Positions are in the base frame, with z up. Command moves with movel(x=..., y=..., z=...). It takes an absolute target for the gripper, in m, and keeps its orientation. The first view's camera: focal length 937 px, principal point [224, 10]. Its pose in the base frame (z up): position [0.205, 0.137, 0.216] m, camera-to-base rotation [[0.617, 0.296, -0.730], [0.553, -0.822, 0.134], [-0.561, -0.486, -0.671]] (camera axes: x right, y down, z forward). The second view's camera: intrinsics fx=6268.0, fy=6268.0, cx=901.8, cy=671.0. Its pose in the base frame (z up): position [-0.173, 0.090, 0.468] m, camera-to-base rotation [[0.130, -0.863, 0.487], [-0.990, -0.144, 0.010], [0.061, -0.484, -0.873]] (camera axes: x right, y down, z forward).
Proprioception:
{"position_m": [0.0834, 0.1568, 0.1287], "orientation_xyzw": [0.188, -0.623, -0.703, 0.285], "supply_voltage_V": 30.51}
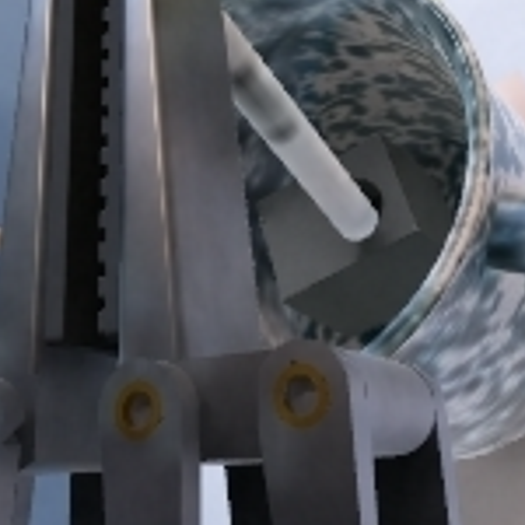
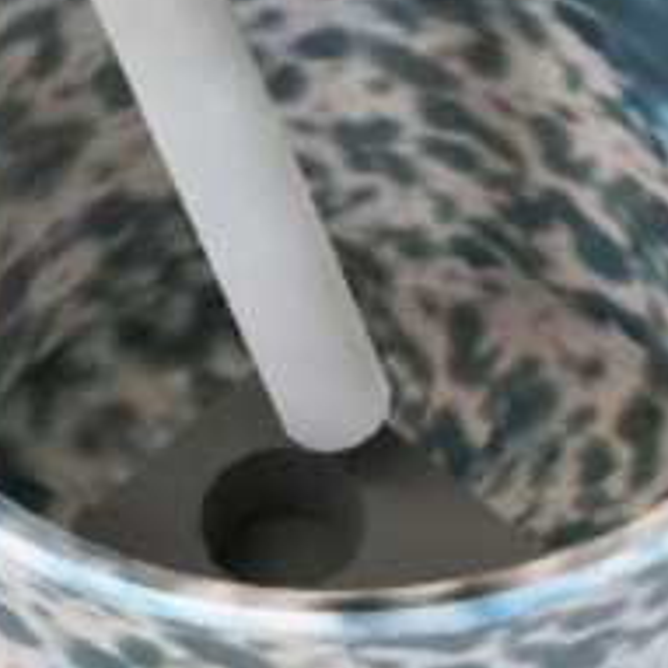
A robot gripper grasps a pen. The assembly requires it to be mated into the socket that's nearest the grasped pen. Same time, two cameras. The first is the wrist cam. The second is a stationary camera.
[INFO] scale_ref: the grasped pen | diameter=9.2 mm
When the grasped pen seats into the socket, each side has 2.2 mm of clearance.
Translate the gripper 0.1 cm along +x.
movel(x=0.0844, y=0.1568, z=0.1287)

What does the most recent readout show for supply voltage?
30.51 V

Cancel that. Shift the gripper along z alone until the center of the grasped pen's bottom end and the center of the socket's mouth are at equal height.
movel(x=0.0834, y=0.1568, z=0.1236)
